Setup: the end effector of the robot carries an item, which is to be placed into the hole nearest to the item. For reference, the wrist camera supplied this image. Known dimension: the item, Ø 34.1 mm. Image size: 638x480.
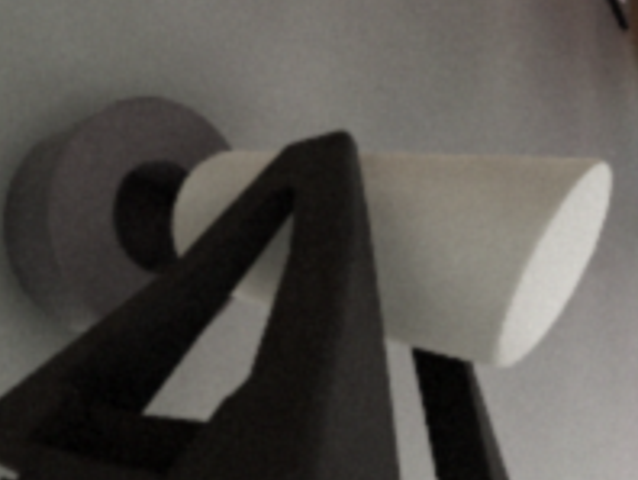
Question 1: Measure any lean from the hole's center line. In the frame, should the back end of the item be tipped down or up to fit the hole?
up
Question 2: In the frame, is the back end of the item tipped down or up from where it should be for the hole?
down
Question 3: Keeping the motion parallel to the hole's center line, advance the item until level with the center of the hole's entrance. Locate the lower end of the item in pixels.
(137, 234)
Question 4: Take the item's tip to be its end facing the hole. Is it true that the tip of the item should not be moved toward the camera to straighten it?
No
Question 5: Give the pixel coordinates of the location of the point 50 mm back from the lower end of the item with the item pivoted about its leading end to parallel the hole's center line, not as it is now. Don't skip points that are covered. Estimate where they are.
(400, 197)
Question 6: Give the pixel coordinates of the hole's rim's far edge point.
(208, 210)
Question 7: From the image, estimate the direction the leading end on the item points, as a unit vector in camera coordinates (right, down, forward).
[-0.67, -0.06, 0.74]
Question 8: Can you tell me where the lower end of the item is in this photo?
(230, 221)
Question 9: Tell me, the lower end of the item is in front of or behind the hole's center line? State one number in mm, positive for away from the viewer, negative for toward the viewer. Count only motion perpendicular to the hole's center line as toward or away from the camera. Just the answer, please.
-10
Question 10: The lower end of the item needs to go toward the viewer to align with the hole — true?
no
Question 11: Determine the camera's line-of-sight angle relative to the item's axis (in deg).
37°
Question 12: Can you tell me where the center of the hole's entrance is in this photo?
(163, 216)
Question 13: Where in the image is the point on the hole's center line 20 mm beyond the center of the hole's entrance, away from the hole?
(203, 210)
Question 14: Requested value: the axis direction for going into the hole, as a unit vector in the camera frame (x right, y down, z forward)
[-0.71, 0.11, 0.70]
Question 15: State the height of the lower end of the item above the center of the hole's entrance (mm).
43 mm
